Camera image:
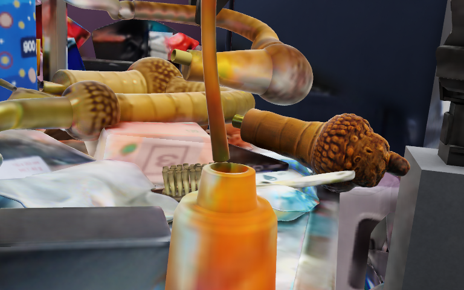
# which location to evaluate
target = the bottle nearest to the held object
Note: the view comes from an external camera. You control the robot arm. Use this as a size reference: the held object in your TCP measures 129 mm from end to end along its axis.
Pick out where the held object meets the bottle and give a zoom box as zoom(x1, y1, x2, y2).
zoom(180, 90, 280, 190)
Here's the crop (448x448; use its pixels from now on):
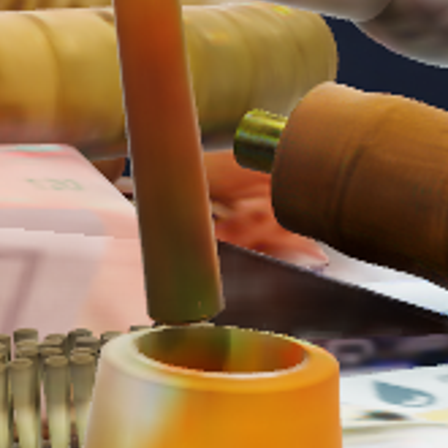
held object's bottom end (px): (185, 320)
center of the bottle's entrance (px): (221, 349)
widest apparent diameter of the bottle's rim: 169 px
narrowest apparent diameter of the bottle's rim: 46 px
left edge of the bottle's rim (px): (136, 343)
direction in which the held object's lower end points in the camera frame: [0.05, 0.99, 0.16]
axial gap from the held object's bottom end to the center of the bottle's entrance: 0.12 cm
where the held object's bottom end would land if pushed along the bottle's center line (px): (184, 333)
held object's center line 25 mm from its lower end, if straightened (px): (204, 40)

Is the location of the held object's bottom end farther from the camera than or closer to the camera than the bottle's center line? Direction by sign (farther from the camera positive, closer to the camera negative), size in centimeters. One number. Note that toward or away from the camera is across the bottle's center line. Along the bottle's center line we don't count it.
0.42

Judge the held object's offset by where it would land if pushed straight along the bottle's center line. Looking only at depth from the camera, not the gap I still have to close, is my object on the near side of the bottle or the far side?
It's on the far side.

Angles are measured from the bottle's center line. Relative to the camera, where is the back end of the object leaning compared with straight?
Away from the camera

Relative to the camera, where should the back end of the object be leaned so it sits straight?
Toward the camera
